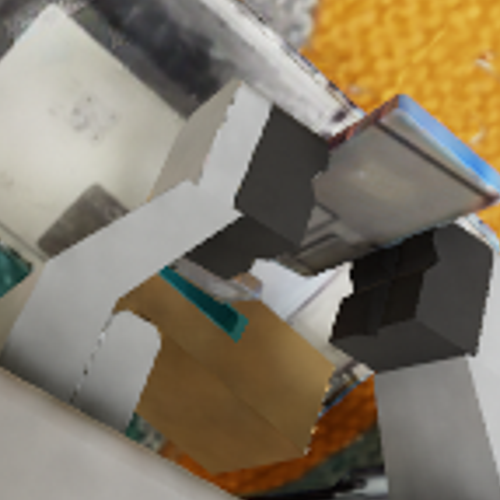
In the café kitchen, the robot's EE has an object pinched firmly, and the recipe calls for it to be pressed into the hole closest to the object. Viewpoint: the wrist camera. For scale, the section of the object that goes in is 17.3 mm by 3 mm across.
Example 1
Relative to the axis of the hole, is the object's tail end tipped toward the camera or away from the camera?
Toward

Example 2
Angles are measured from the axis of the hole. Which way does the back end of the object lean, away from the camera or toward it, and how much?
Toward the camera, 10 degrees.

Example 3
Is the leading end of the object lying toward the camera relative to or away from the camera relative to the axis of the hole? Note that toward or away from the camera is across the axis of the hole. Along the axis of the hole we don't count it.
Toward

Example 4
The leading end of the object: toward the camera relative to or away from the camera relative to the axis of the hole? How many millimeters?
3.6 mm toward

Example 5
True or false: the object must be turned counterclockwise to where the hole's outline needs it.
False

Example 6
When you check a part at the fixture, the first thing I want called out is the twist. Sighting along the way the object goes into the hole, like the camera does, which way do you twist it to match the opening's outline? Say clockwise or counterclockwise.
clockwise

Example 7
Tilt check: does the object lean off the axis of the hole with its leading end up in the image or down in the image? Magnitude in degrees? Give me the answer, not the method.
0°
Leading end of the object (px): (192, 277)
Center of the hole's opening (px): (199, 293)
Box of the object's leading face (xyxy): [158, 251, 226, 303]
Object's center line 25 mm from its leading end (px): (268, 241)
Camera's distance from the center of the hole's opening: 15.9 cm
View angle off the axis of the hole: 40°
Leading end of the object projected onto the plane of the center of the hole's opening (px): (178, 284)
